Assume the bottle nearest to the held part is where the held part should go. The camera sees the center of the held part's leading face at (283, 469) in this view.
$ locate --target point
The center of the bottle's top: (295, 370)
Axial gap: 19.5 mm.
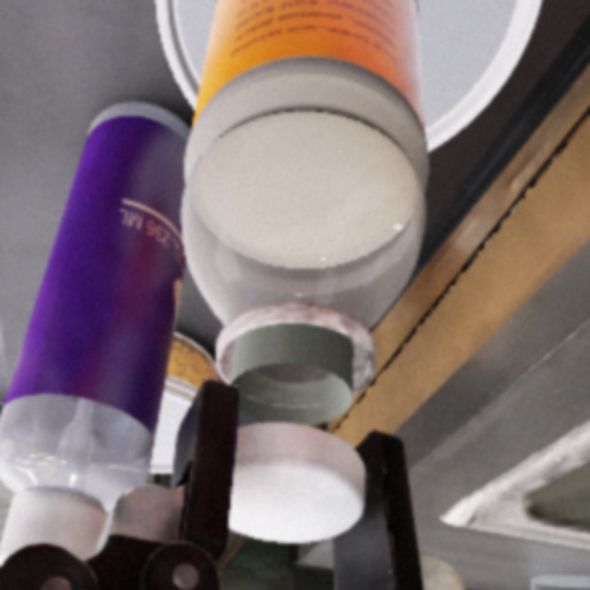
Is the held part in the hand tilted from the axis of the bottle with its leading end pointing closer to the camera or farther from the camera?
farther
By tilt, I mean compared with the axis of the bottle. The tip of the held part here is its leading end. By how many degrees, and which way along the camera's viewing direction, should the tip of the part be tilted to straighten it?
8° toward the camera
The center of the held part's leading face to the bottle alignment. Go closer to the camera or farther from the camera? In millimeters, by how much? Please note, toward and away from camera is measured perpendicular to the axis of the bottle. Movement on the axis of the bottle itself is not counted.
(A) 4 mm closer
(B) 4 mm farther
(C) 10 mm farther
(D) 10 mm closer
D
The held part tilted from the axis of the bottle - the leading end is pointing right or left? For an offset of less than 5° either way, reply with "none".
none
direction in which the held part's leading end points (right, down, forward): [0.12, -0.81, 0.58]
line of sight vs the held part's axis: 58°
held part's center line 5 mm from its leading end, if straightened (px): (282, 491)
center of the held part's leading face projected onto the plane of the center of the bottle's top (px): (288, 392)
